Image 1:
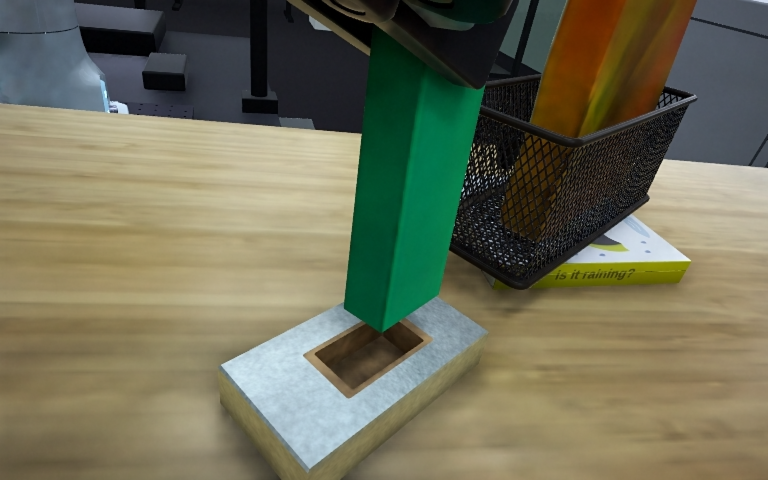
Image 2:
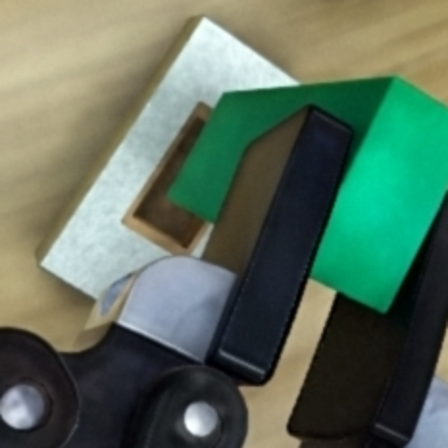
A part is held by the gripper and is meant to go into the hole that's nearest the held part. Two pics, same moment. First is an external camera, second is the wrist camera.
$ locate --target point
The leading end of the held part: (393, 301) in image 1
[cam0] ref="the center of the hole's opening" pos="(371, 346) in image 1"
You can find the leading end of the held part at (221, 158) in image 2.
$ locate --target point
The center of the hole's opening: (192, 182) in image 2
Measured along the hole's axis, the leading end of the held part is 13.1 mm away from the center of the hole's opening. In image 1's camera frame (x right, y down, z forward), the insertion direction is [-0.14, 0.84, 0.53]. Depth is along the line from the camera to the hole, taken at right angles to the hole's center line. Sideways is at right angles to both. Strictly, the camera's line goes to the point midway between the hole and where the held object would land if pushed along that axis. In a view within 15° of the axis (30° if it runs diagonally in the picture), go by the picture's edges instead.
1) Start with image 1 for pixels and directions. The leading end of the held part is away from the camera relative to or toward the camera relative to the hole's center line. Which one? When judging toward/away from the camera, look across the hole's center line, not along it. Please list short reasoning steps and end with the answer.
Image 1: leading end at (393, 301), hole at (371, 346)
Image 2: leading end at (221, 158), hole at (192, 182)
Let g be the gap along the axis, d the offset away from image 1's camera, and s the offset to the right in image 1
s ≈ 4.2 mm
In image 1 it looks 14.3 mm out along the axis: 0.71 g + 0.71 d - 0.01 s = 14.3
In image 2 it looks 2.7 mm out along the axis: 0.28 g - 0.57 d + 0.77 s = 2.7
Solving: g = 12.9 mm, d = 7.3 mm
Final answer: Away
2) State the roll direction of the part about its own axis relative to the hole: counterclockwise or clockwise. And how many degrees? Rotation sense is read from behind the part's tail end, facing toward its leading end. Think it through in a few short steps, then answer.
Across its leading end, its midline runs from (374, 290) to (412, 313)
Matched to the hole, that would run from (376, 290) to (411, 314)
So it's rolled about 4° counterclockwise
Final answer: Counterclockwise, 4 degrees
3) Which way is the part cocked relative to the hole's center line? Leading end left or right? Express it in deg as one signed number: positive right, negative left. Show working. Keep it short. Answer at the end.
Leading end at (393, 301)
50 mm back along its center line: (420, 142)
If it were straight, that would be at (422, 146)
The difference has a component of 2.9 px left
At about 3.99 px/mm, that's 2.9 / 3.99 = 0.7 mm
Its tail end leans asin(0.7 / 50) = 1° that way, so its leading end points right
Final answer: +1
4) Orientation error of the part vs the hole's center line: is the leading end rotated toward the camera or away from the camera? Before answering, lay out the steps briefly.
Leading end at (393, 301)
50 mm back along its center line: (420, 142)
If it were straight, that would be at (422, 146)
The difference has a component of 4.5 px away from the camera
At about 1.4 px/mm, that's 4.5 / 1.4 = 3.2 mm
Its tail end leans asin(3.2 / 50) = 4° that way, so its leading end points toward the camera
Final answer: Toward
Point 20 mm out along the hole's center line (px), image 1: (379, 296)
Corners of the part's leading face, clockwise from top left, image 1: (342, 308), (403, 274), (439, 295), (381, 334)
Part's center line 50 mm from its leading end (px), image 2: (293, 173)
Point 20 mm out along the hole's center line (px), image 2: (213, 195)
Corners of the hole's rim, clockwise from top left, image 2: (198, 112), (252, 148), (186, 250), (131, 216)
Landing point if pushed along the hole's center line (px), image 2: (206, 152)
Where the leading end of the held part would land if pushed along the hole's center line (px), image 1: (387, 333)
